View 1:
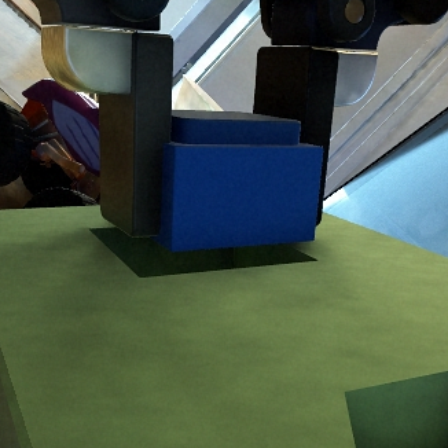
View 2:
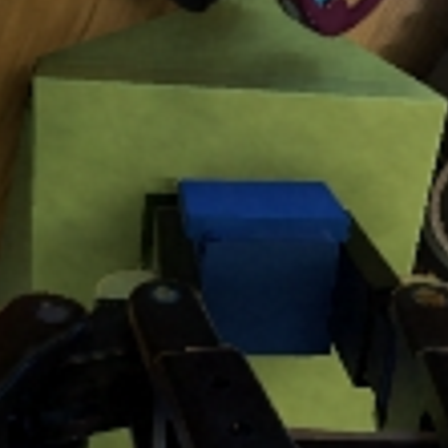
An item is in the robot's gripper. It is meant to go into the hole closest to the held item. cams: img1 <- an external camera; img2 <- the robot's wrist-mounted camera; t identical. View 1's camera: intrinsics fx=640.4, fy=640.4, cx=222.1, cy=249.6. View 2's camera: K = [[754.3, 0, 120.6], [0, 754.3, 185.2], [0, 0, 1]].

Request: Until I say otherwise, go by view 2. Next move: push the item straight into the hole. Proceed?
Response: Not yet. Twist the item 2° clockwise, as seen from its back end. Shift the item 8.1 mm left and 4.1 mm farther from the camera. Then guide it straight in.
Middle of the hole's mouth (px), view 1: (196, 243)
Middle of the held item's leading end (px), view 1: (210, 227)
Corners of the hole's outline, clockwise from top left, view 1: (88, 228), (235, 219), (318, 260), (139, 277)
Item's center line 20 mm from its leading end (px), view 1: (215, 133)
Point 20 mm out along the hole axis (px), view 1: (199, 144)
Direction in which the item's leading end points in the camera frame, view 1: [-0.06, 0.96, 0.26]
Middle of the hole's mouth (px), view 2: (215, 267)
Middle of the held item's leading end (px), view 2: (246, 246)
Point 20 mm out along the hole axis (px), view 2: (226, 312)
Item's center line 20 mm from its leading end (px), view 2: (262, 290)
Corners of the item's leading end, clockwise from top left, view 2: (179, 178), (325, 181), (308, 308), (172, 307)
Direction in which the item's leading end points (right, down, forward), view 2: [-0.01, -0.37, 0.93]
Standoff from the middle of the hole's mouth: 1.5 mm
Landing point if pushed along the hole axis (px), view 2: (245, 243)
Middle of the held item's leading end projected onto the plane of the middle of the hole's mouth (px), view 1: (210, 234)
